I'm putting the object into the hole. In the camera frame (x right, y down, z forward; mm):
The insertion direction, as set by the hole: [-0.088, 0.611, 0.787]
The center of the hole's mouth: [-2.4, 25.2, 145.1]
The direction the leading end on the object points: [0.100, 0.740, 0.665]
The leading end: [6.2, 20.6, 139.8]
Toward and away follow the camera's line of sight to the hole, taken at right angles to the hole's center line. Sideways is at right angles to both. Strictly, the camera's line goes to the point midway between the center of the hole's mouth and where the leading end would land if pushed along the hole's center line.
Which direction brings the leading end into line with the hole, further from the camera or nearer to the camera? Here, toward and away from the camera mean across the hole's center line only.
Nearer
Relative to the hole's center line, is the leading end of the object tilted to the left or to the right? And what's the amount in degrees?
12° right
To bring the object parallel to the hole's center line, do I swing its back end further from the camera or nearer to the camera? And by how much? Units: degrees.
8° nearer
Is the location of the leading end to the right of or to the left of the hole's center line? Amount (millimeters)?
7.7 mm right
